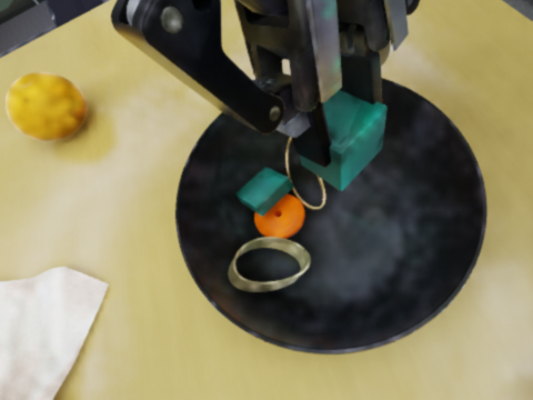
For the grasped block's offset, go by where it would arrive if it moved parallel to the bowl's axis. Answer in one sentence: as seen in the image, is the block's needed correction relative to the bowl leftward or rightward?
Its needed correction is leftward.
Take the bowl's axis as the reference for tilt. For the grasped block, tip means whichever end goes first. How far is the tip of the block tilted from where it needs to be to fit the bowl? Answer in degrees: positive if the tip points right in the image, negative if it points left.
+2°
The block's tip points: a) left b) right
b
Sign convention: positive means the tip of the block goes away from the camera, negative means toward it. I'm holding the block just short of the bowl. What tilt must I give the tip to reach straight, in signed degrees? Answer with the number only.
8
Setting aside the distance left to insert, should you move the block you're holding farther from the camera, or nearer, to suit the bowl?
Nearer
